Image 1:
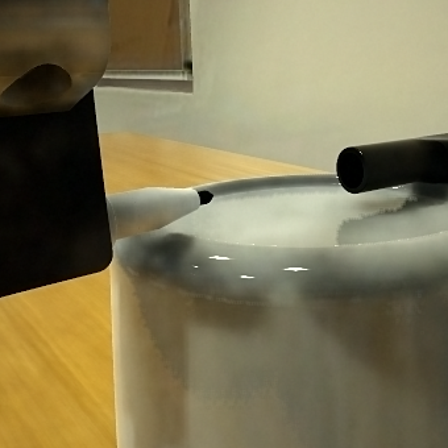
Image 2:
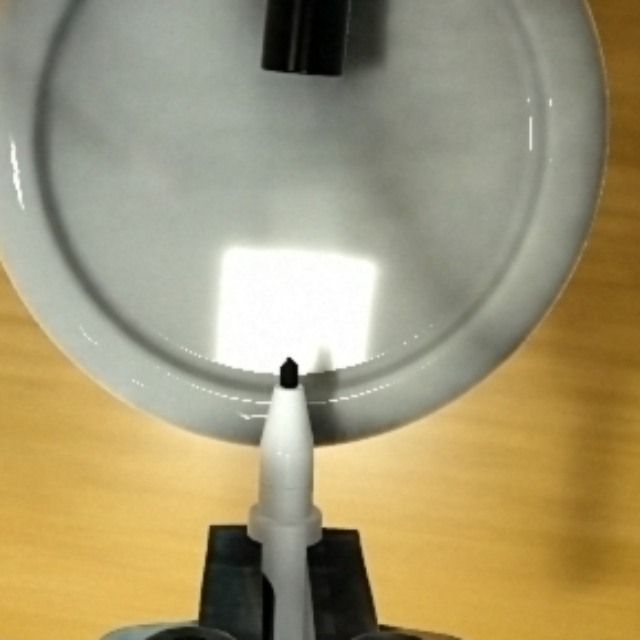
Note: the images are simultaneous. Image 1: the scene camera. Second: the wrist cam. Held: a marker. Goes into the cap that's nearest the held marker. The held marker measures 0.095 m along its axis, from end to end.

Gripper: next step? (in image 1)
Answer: Tilt the marker's back end 2 degrees toward the top of the picture and 3 degrees to the far side, pivoting on its leading end. Shift the marker 1.7 mm to the far side. Then push it straight in.
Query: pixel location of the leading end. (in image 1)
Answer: (214, 195)
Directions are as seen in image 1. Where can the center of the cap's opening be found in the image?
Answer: (351, 170)
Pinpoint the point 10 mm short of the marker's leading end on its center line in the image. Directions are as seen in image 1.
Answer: (164, 206)
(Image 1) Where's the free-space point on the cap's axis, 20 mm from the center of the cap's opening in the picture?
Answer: (273, 183)
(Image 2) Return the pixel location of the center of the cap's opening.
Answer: (301, 73)
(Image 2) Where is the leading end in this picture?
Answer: (289, 355)
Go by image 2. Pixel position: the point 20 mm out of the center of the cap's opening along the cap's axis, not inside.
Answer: (286, 242)
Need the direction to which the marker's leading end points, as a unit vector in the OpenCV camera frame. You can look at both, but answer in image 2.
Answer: [0.02, -0.95, -0.32]
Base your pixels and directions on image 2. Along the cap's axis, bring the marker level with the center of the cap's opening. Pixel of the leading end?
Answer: (316, 74)
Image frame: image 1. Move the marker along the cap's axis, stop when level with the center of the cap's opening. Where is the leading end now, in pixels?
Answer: (356, 171)
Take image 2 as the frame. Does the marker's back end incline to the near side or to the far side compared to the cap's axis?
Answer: far side
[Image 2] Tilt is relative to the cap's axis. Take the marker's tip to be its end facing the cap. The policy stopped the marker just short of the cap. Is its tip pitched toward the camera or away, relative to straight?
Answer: Its tip is pitched toward the camera.
